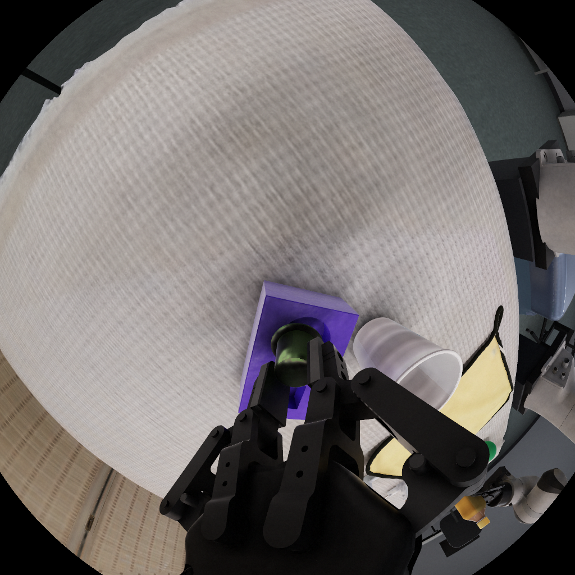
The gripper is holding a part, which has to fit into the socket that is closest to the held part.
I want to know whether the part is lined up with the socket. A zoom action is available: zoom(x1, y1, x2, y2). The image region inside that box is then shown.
zoom(240, 280, 370, 410)
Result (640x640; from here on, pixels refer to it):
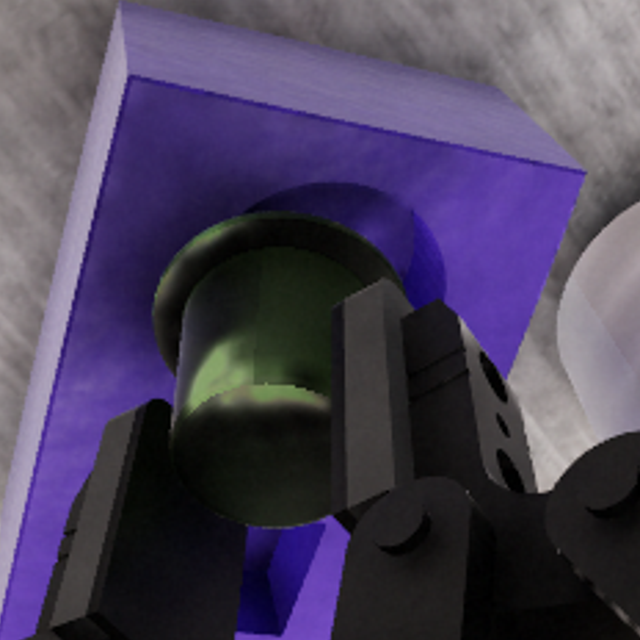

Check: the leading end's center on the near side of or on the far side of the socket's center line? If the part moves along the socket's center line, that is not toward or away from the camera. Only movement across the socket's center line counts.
Near side

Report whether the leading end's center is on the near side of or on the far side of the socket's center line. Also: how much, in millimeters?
Near side, 4.3 mm

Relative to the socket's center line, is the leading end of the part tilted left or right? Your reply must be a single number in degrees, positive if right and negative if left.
12.5

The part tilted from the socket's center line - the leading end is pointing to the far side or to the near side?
Near side

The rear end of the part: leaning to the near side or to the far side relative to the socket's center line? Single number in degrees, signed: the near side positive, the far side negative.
-1.7
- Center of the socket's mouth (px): (321, 301)
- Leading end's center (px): (281, 320)
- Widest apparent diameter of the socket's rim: 260 px
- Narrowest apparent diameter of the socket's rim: 221 px
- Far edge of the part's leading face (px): (318, 414)
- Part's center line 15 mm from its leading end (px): (276, 389)
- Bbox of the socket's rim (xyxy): [191, 182, 446, 409]
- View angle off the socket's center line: 30.9°
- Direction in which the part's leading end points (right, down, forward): [0.07, -0.36, 0.93]
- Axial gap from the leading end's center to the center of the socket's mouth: 8.2 mm
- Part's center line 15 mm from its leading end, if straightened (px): (301, 379)
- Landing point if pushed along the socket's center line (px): (272, 291)
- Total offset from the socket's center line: 7.4 mm
